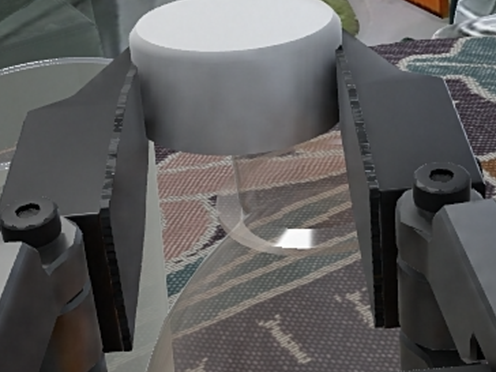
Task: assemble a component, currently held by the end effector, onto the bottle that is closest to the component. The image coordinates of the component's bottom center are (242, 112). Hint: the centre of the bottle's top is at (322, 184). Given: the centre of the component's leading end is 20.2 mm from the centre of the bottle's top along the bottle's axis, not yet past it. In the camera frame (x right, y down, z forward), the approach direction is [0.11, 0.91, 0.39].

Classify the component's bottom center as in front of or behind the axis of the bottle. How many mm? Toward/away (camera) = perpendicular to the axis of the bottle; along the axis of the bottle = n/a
9 mm in front
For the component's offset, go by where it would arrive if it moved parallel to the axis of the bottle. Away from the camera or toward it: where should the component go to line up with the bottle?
Away from it
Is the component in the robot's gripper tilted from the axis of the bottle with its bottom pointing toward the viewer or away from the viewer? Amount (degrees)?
3° toward
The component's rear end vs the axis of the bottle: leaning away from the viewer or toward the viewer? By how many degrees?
3° away
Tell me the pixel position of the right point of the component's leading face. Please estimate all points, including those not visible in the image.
(344, 103)
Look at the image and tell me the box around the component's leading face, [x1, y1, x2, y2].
[138, 75, 344, 155]
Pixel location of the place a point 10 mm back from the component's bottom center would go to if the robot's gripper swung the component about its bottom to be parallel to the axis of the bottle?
(233, 53)
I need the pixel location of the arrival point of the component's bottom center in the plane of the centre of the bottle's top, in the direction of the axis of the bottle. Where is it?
(259, 222)
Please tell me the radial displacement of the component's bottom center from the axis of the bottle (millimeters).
15
